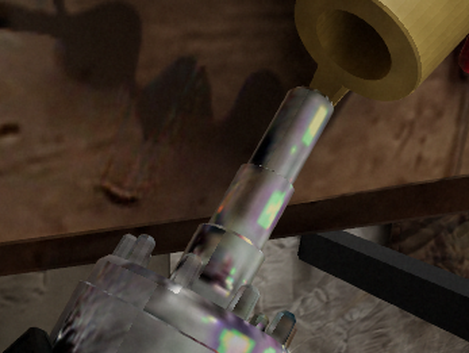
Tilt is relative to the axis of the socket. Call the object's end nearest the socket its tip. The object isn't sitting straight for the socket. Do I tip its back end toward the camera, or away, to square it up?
Away

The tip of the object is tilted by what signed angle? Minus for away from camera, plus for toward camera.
-2°

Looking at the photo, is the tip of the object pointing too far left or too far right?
It's pointing too far left.

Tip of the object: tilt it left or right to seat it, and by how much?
Right by 14°

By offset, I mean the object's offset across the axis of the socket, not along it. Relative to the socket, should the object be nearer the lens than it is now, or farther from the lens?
Nearer

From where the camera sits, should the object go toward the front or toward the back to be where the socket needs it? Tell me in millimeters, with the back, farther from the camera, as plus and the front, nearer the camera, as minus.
-9 mm
